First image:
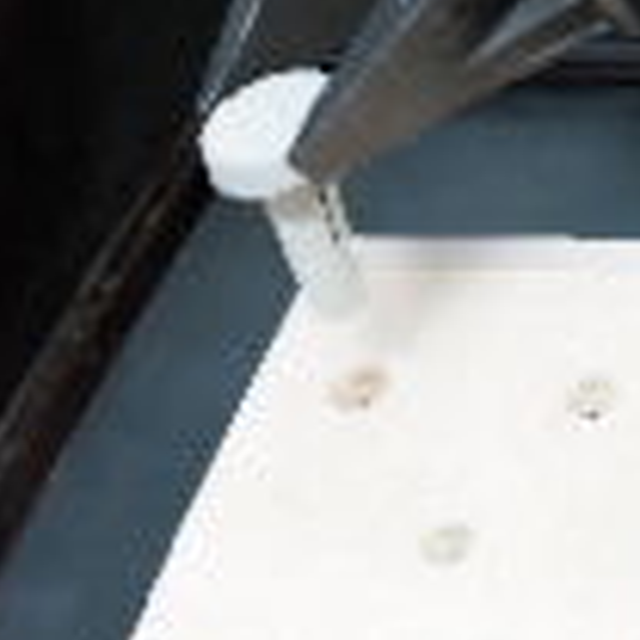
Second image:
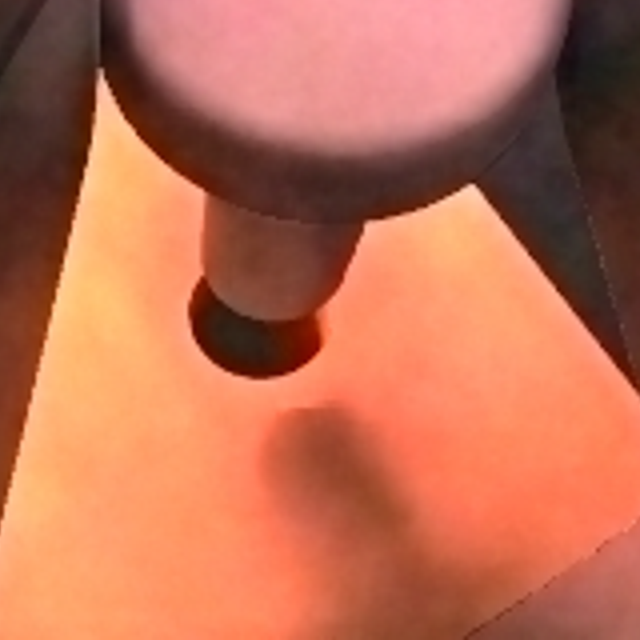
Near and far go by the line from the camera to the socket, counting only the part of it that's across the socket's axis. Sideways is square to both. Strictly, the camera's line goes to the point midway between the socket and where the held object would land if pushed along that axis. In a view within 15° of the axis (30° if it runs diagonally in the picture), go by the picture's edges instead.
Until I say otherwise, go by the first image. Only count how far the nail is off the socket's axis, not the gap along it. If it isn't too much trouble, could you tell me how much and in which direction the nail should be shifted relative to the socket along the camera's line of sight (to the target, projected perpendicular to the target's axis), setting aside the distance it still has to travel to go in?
1 mm toward the camera
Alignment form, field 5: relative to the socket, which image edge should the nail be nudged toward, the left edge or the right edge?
Left edge
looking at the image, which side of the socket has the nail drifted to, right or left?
right
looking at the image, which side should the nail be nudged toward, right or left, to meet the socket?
left
